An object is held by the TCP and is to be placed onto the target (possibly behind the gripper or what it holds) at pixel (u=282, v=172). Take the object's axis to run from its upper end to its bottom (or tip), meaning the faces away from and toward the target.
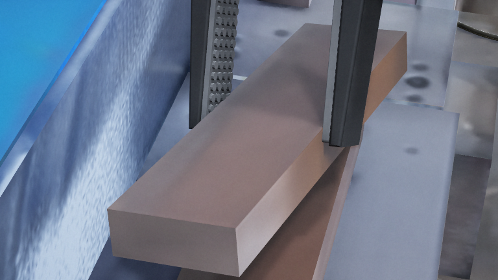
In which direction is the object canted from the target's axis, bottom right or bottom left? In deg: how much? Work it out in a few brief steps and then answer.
Bottom at (278, 151)
10 mm back along its center line: (277, 126)
If it were straight, that would be at (280, 128)
The difference has a component of 3.5 px left
At about 2.72 px/mm, that's 3.5 / 2.72 = 1.3 mm
Its upper end leans asin(1.3 / 10) = 7° that way, so its bottom points right
So: right, 7°

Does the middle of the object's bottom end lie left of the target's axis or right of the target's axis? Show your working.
Bottom at (278, 151), target at (282, 172)
Gap along the axis ≈ 17.6 mm
Pushed straight on, it lands at (275, 189)
Its miss has a component of 5.7 px left
Scale that way ≈ 2.61 px/mm
Offset = 5.7 / 2.61 = 2.2 mm
So: left

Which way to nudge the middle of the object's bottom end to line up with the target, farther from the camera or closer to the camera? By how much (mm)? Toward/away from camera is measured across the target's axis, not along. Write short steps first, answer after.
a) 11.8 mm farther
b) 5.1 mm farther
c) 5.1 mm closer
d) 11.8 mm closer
Bottom at (278, 151), target at (282, 172)
Gap along the axis ≈ 17.6 mm
Pushed straight on, it lands at (275, 189)
Its miss has a component of 17.8 px closer to the camera
Scale that way ≈ 1.51 px/mm
Offset = 17.8 / 1.51 = 11.8 mm
So: a

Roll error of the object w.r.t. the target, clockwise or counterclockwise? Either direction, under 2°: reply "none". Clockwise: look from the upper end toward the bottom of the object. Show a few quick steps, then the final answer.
Across its bottom, its midline runs from (223, 144) to (335, 158)
Matched to the target, that would run from (220, 149) to (338, 153)
So it's rolled about 11° clockwise
So: clockwise

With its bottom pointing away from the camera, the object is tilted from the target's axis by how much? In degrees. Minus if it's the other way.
-8

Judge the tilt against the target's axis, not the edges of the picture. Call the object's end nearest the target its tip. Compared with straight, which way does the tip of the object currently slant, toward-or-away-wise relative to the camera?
Toward the camera

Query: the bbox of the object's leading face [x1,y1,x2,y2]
[112, 60, 407, 277]

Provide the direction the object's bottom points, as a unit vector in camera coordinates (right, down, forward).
[0.07, 0.90, 0.42]

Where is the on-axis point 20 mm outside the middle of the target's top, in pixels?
(286, 129)

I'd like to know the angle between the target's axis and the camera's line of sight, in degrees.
55°

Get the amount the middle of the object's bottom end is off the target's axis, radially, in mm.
12.0 mm
